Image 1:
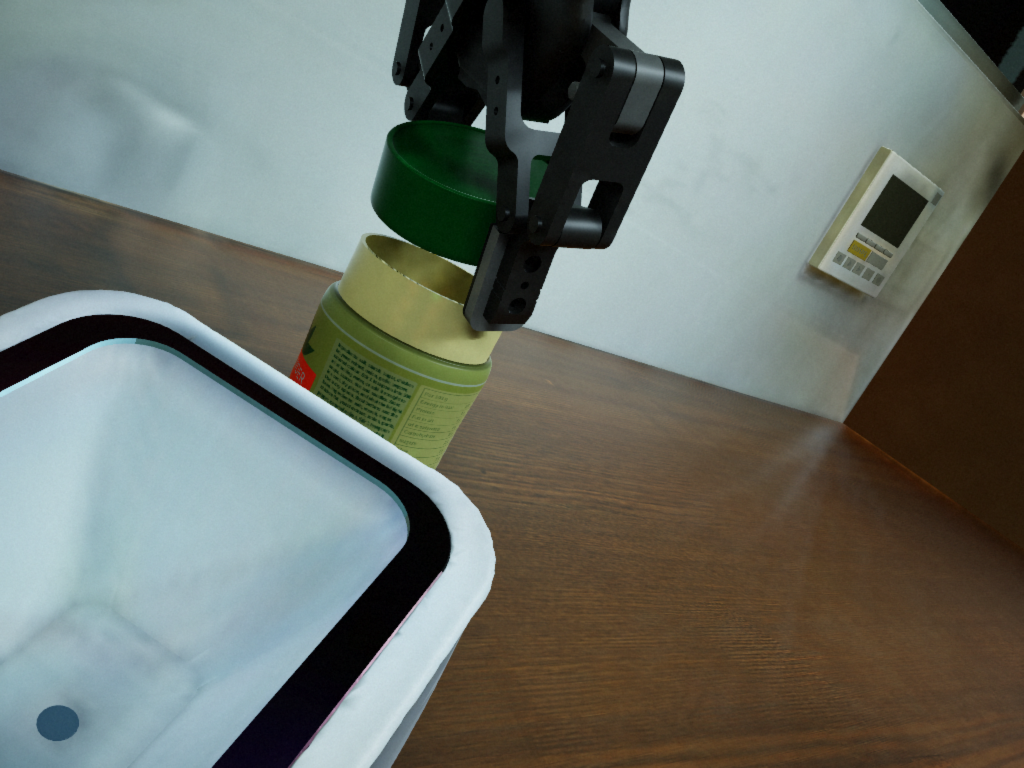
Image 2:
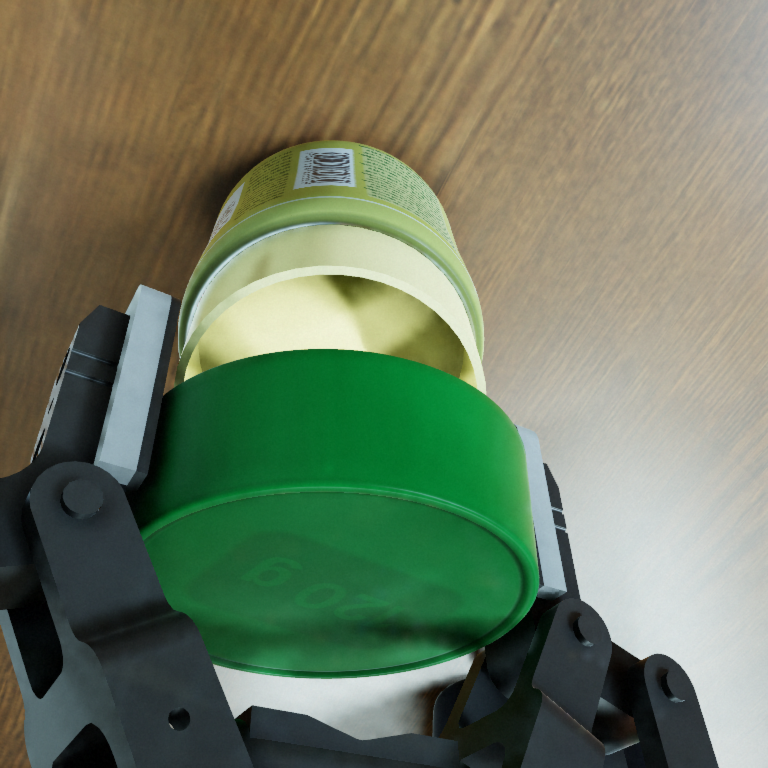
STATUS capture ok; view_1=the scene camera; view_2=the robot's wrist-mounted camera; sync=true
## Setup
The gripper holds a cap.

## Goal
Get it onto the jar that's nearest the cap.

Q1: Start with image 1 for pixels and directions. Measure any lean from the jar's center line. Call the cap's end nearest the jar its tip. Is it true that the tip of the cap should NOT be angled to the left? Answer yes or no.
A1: no
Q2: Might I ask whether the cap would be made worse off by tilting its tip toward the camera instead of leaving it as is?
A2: No
